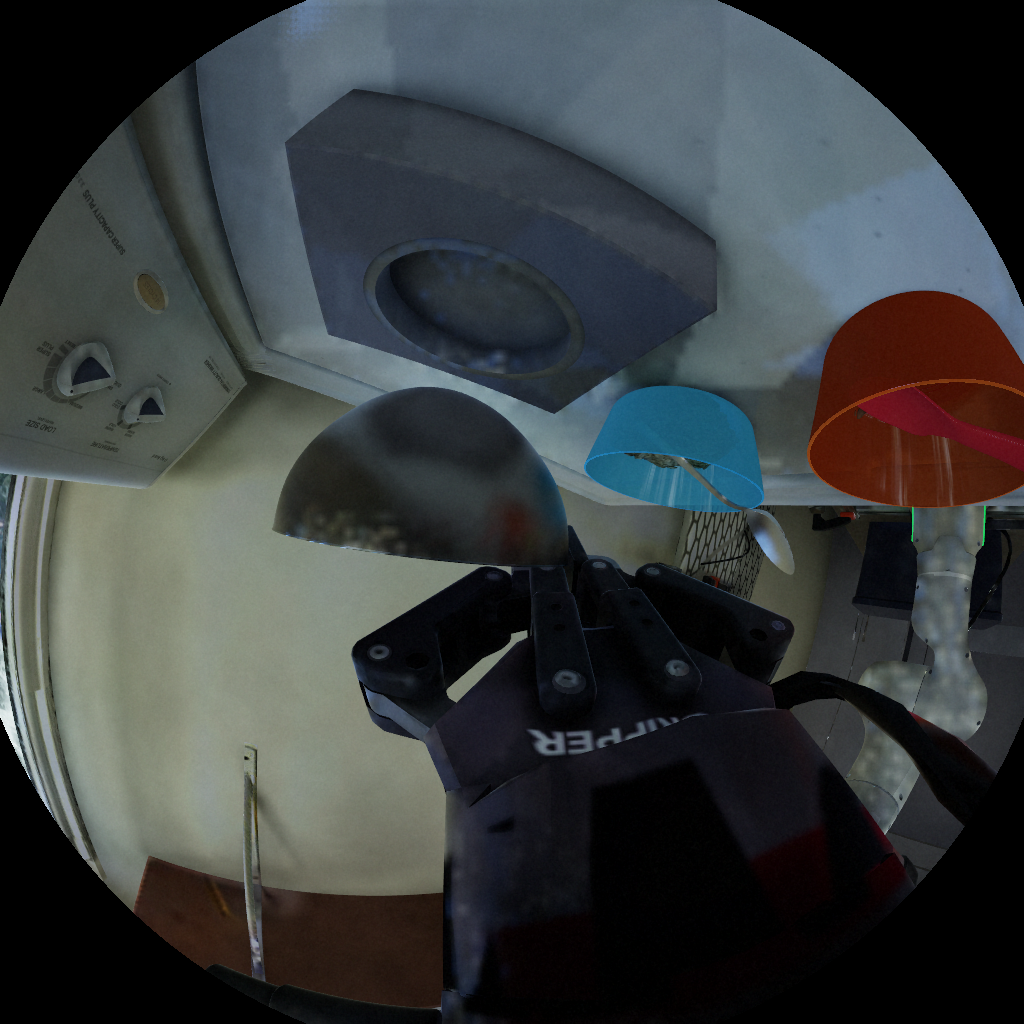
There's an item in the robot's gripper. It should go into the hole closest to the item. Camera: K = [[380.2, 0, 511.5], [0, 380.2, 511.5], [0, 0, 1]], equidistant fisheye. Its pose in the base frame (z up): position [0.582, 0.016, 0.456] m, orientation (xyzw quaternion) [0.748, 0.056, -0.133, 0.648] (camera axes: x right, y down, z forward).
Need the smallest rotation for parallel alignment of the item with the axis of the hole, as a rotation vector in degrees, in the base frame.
[-4, -8, 0]

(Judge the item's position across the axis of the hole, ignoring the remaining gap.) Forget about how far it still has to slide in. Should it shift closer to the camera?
Yes

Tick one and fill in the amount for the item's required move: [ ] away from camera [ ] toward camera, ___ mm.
Toward camera, 27.3 mm

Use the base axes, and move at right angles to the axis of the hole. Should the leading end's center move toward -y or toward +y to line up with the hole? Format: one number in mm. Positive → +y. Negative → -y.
+25.6

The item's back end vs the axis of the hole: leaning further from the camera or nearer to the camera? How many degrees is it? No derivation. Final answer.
Further, 1 degree

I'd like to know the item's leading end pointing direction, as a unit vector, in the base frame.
[-0.14, 0.08, -0.99]

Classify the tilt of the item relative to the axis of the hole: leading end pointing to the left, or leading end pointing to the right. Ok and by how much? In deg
Left, 9 degrees

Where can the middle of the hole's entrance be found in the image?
(469, 322)

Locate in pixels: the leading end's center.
(441, 401)

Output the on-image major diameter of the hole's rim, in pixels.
203 px

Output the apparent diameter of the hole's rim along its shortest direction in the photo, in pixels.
110 px

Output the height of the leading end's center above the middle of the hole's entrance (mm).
25.9 mm

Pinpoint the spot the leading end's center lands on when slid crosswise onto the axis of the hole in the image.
(447, 377)

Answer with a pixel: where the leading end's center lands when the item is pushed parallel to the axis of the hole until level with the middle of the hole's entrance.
(460, 352)

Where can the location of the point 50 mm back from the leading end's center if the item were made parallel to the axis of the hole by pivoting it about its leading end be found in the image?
(404, 511)
